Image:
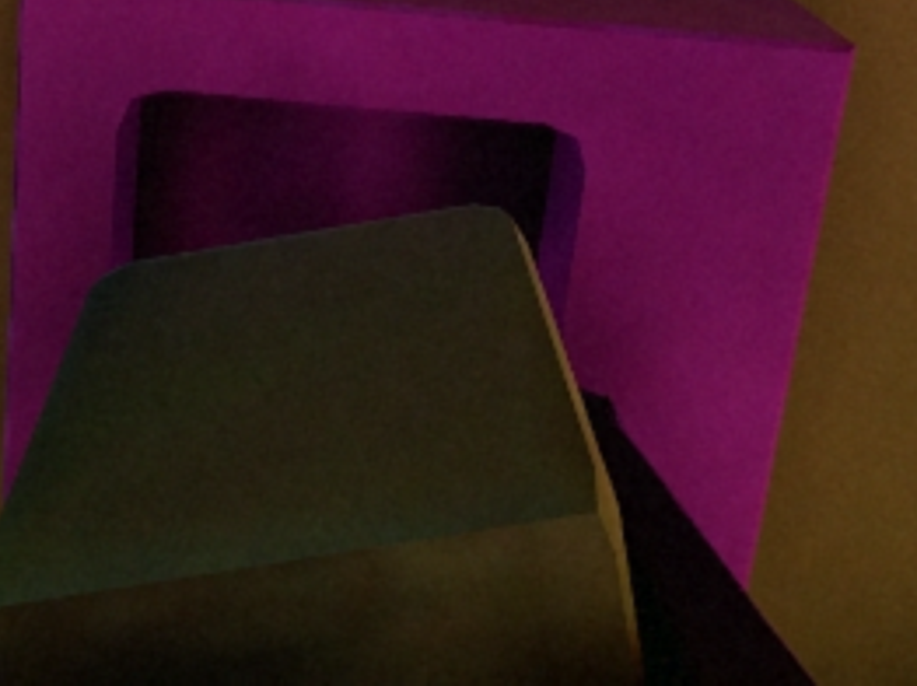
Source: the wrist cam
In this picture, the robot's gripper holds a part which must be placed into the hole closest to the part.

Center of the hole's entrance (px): [334, 318]
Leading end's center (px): [337, 404]
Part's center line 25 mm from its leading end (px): [339, 669]
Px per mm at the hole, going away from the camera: 9.1
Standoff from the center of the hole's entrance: 3.5 mm
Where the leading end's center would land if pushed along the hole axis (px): [337, 378]
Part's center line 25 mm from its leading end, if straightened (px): [335, 671]
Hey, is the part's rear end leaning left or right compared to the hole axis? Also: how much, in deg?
Right, 0.7 degrees
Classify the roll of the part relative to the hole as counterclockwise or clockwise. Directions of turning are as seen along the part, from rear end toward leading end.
Counterclockwise
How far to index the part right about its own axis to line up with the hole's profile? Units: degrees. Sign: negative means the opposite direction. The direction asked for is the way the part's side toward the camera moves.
15.6
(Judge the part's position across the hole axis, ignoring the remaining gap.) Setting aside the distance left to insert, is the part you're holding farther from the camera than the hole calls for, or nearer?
Farther
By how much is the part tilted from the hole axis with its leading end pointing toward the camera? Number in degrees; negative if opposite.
-0.5
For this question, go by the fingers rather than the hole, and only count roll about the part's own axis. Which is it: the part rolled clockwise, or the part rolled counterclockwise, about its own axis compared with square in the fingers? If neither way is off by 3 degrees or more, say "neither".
Counterclockwise
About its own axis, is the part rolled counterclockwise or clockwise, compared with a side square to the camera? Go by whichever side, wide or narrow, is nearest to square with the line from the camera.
Counterclockwise
